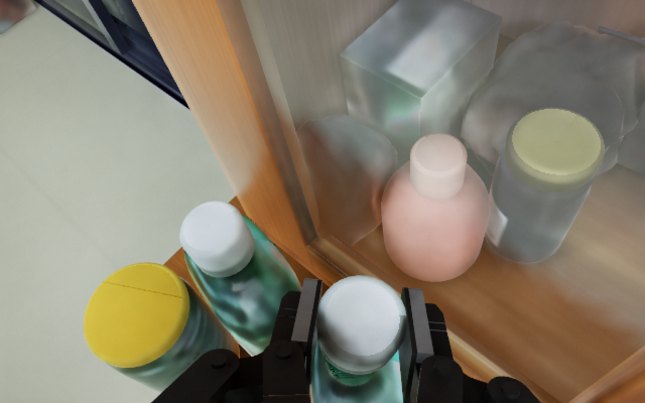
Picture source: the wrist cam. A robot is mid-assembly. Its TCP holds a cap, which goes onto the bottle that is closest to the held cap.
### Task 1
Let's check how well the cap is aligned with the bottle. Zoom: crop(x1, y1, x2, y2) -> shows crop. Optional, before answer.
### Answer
crop(290, 260, 430, 400)
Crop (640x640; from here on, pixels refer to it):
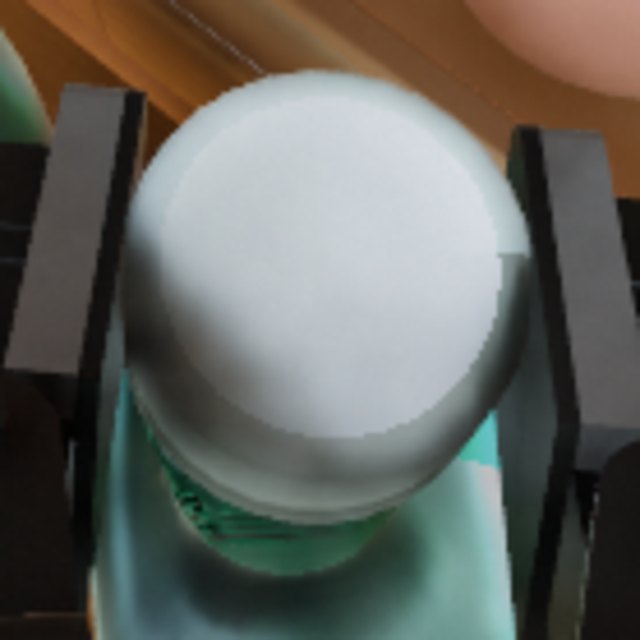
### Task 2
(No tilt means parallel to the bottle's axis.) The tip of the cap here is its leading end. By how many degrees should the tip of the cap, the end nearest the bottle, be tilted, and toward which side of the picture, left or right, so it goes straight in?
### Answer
6° to the right
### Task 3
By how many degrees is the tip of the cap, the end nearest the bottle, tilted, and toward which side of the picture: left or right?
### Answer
6° to the left
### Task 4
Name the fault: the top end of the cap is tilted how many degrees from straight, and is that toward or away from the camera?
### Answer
8 degrees toward the camera
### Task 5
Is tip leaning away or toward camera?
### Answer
away
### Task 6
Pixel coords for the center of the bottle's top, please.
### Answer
(265, 385)
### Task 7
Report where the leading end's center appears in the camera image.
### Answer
(309, 327)
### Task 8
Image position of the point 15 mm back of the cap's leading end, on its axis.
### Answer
(321, 288)
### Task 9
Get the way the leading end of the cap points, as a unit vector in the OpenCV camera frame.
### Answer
[0.00, 0.42, 0.91]
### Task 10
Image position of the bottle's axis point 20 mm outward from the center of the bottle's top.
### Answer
(240, 315)
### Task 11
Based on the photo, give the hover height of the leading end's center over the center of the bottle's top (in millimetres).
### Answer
14.3 mm
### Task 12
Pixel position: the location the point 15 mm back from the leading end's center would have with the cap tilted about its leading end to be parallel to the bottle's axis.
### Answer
(293, 267)
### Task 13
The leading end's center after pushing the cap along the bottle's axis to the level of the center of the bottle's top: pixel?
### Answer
(323, 377)
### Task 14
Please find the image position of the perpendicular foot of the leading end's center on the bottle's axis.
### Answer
(247, 336)
